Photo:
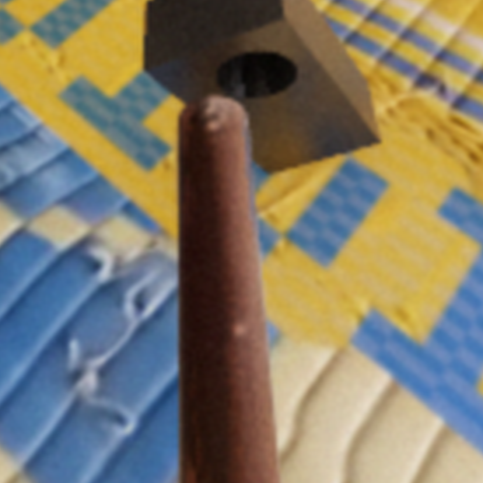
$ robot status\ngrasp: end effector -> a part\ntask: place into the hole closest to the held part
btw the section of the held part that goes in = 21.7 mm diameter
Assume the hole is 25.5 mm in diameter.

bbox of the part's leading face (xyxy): [178, 95, 245, 132]
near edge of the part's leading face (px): (209, 95)
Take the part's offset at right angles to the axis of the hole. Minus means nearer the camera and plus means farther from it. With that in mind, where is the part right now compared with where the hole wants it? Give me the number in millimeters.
+6.2 mm
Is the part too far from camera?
Yes
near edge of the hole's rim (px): (256, 51)
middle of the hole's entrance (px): (256, 75)
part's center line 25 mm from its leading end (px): (215, 189)
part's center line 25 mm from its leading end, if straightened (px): (215, 190)
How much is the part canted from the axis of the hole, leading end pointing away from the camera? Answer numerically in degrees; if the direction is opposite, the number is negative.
1.7
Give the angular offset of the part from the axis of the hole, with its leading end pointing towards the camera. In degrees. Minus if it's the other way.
-1.7
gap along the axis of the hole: 9.2 mm
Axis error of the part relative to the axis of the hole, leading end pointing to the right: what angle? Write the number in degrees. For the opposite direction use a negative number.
-0.5
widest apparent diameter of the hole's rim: 82 px
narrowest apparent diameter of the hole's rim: 46 px
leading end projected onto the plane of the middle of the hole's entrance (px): (211, 89)
